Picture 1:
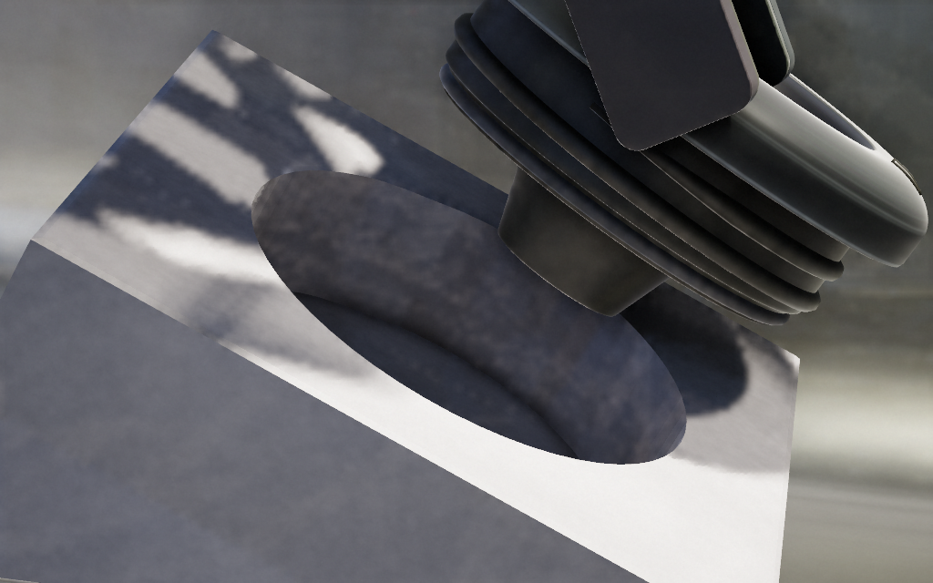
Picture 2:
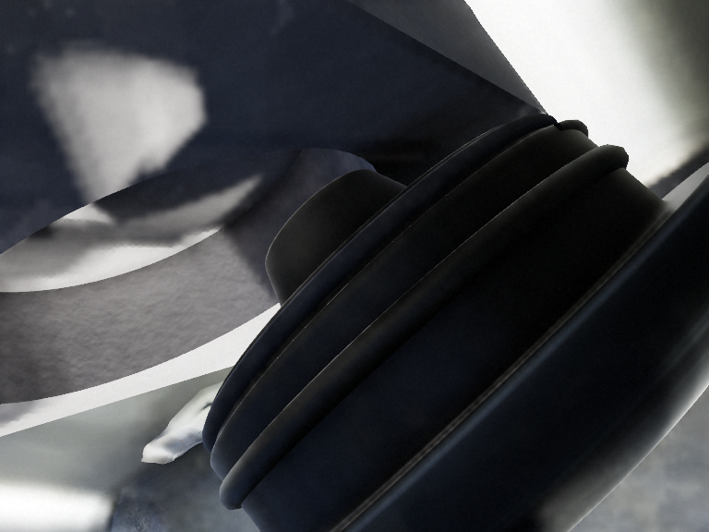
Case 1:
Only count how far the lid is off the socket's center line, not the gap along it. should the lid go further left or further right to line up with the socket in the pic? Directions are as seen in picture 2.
further left

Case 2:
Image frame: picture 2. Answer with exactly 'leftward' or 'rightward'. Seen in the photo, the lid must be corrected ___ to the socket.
leftward

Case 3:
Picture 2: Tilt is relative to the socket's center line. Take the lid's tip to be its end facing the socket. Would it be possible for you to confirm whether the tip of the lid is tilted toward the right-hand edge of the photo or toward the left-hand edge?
It is tilted toward the left-hand edge.

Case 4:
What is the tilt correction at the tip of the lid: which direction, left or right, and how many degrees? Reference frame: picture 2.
Right, 12°

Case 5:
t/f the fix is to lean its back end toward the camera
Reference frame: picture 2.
false

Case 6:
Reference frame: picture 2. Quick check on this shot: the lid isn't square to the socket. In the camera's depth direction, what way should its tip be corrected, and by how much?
Toward the camera, 2°

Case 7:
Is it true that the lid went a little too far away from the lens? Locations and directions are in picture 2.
No
